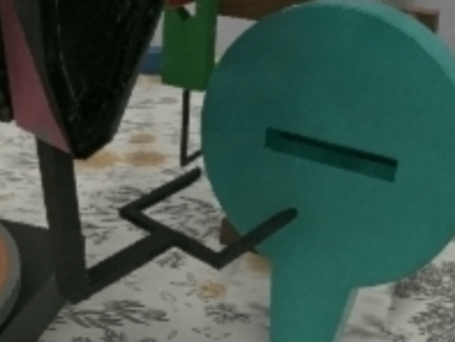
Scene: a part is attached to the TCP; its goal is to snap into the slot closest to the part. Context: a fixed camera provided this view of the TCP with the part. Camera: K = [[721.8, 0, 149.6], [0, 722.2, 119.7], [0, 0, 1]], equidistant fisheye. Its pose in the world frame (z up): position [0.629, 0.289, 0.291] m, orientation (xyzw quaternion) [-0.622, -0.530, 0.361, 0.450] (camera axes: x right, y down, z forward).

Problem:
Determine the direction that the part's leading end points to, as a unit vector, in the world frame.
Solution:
[-0.54, 0.83, 0.12]

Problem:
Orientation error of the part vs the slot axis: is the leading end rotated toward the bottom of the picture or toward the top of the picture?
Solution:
Up

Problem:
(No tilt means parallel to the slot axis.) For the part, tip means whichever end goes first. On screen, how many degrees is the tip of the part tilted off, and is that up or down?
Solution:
7°, up

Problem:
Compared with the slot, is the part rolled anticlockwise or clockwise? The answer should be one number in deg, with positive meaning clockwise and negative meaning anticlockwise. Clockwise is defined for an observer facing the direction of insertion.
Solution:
-1

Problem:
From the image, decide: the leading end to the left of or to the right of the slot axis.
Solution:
Left

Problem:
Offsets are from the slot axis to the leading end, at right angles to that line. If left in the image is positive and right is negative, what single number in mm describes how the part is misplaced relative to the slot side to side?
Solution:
+22.0 mm

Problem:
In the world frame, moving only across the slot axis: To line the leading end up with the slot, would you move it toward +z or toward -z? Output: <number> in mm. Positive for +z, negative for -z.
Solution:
11.8

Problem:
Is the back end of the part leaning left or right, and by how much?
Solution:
Left, 13°

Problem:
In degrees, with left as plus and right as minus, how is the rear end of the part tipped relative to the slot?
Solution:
+13°

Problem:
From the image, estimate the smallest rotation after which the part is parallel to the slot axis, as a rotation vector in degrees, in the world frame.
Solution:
[-5, -5, 13]

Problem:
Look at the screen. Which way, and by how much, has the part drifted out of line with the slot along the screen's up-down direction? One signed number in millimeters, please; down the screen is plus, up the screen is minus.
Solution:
+11.1 mm

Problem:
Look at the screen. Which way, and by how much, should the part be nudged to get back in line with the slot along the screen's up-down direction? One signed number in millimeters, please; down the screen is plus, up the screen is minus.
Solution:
-11.1 mm

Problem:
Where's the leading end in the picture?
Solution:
(245, 190)

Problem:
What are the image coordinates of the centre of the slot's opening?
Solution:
(328, 154)

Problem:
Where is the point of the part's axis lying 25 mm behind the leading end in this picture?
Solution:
(195, 220)

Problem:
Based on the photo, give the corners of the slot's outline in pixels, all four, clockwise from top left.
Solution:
(266, 126), (398, 159), (394, 183), (264, 148)

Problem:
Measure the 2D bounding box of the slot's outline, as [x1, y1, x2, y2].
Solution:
[264, 126, 398, 183]

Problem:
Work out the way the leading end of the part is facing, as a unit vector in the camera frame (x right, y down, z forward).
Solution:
[0.73, -0.33, 0.61]

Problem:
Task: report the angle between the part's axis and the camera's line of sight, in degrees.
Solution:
49 degrees

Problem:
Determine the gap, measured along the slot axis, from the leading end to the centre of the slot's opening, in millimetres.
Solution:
22.2 mm

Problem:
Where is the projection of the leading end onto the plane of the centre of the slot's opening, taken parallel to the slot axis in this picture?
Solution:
(271, 170)
